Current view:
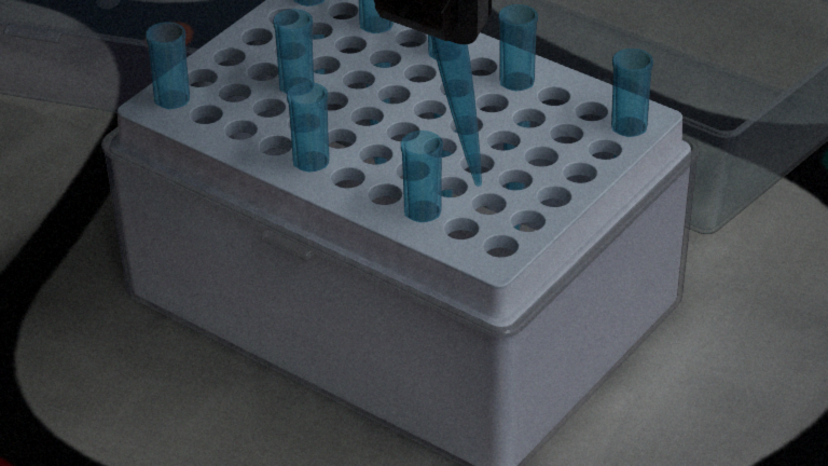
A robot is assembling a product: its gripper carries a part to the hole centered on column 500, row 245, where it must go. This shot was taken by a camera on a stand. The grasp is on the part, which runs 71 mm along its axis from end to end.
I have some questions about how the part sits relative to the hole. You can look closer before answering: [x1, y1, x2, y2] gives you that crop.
[320, 10, 590, 280]
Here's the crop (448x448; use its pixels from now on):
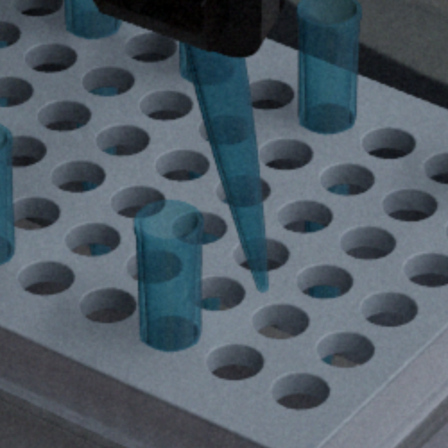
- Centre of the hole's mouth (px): (299, 390)
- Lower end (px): (263, 288)
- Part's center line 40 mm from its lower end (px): (220, 80)
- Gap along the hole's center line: 15.1 mm
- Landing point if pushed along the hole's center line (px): (262, 377)
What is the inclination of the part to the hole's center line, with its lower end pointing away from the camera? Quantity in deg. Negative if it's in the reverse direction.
+12
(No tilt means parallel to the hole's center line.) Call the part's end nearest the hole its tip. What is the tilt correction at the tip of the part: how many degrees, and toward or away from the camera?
12° toward the camera
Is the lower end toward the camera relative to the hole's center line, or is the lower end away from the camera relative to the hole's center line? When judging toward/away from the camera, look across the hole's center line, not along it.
Away
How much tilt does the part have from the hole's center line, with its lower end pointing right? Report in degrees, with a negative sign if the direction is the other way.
+7
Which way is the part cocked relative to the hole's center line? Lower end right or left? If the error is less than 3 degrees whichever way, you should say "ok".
Right
